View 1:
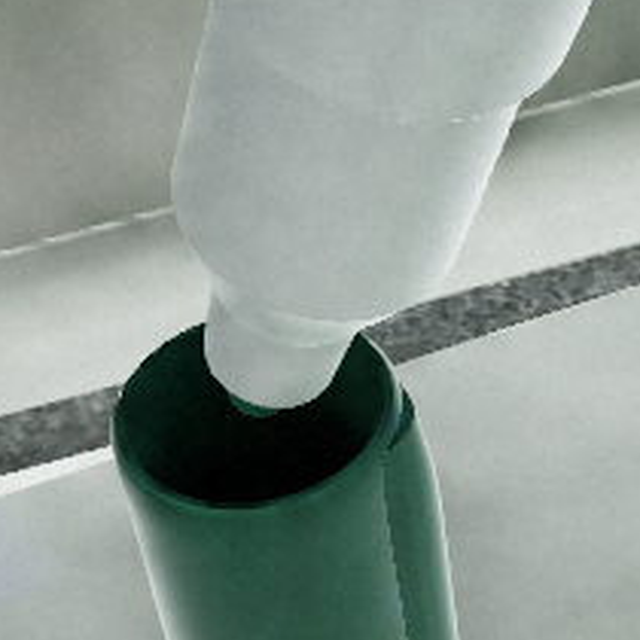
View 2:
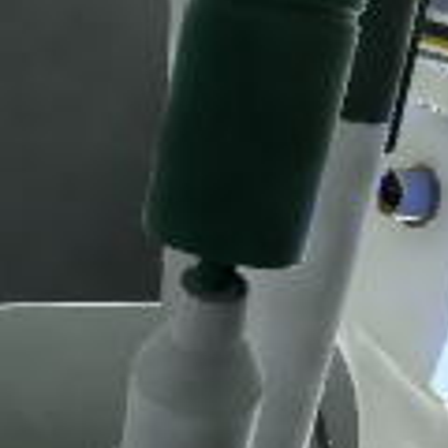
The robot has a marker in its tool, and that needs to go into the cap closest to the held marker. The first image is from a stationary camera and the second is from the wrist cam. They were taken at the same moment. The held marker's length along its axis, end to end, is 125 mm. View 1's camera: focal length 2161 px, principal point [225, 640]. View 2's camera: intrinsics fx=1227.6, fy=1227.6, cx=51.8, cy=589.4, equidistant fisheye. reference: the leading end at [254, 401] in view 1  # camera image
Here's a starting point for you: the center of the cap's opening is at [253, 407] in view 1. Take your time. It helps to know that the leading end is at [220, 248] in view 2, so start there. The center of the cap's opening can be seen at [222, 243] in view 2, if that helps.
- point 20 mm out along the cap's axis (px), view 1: [198, 105]
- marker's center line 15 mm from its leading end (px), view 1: [314, 216]
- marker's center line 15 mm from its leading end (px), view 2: [200, 367]
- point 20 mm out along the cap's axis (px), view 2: [182, 430]
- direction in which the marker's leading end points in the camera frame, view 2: [0.04, -0.64, -0.77]
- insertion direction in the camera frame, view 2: [0.15, -0.85, -0.50]
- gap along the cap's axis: 0.6 mm
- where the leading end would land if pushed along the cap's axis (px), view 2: [221, 242]
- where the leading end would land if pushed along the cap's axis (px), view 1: [255, 409]

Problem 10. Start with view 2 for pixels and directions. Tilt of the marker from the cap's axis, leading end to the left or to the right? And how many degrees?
2 degrees left

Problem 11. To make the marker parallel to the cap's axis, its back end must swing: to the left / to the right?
left

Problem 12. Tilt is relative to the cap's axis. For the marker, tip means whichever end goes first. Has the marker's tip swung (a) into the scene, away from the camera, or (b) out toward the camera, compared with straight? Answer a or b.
b
